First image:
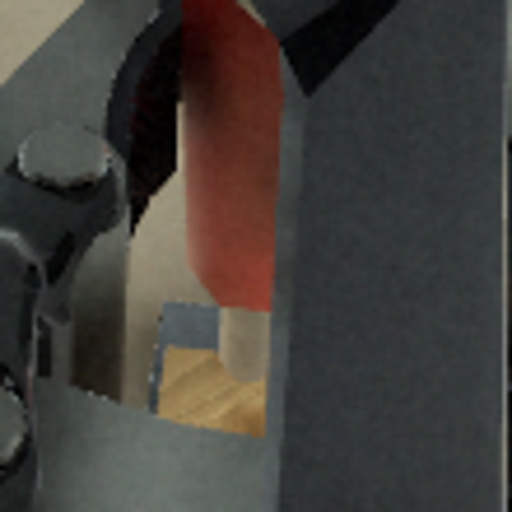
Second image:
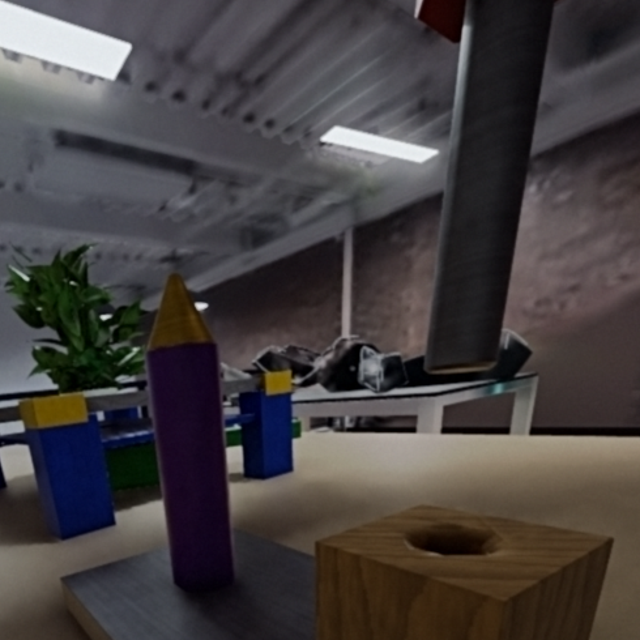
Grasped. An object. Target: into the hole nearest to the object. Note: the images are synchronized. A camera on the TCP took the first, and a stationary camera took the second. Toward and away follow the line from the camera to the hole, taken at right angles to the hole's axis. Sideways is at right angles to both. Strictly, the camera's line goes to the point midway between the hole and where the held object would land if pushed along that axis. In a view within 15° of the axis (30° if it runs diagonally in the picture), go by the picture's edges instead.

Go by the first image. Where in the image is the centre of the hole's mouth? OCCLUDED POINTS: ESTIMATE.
[243, 445]

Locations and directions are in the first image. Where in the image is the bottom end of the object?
[247, 355]

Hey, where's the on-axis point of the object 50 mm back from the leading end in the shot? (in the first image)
[254, 215]

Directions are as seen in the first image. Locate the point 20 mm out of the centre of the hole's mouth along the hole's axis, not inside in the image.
[244, 389]

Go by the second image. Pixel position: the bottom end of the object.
[458, 370]

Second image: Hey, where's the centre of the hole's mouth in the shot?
[451, 539]

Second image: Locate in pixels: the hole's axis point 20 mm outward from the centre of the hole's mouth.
[466, 408]

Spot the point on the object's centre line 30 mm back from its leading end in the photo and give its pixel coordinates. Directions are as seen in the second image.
[496, 94]

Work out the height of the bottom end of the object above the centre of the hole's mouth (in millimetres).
25.3 mm

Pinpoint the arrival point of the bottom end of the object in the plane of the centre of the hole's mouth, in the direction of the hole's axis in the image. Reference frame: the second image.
[440, 543]

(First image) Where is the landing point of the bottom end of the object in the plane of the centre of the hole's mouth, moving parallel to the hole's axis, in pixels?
[245, 427]

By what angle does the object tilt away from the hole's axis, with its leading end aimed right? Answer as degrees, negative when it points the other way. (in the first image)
0

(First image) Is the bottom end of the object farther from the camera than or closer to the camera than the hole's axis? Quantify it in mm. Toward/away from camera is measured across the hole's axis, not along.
farther, 2.7 mm

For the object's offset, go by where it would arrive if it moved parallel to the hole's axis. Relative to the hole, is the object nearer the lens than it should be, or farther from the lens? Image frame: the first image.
Farther

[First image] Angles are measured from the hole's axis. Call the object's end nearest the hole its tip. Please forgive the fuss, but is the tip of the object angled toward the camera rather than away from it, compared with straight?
No

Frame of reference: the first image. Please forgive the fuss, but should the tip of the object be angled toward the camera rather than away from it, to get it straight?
Yes

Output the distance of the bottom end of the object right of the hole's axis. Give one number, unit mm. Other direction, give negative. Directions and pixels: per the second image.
-1.5

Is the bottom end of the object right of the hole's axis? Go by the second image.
no
